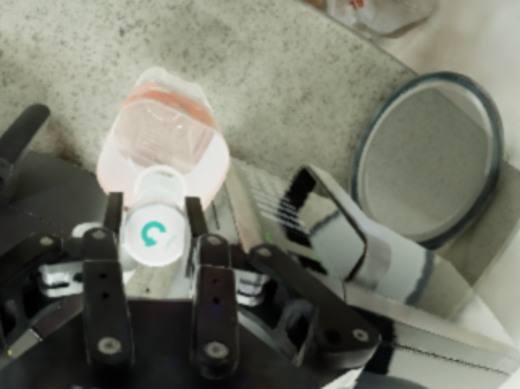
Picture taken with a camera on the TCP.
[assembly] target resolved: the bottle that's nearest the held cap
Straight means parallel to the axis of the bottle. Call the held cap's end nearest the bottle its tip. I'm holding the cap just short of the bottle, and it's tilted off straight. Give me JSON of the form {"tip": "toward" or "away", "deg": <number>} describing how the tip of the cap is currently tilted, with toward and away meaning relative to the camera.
{"tip": "away", "deg": 19}
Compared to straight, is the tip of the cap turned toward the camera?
No
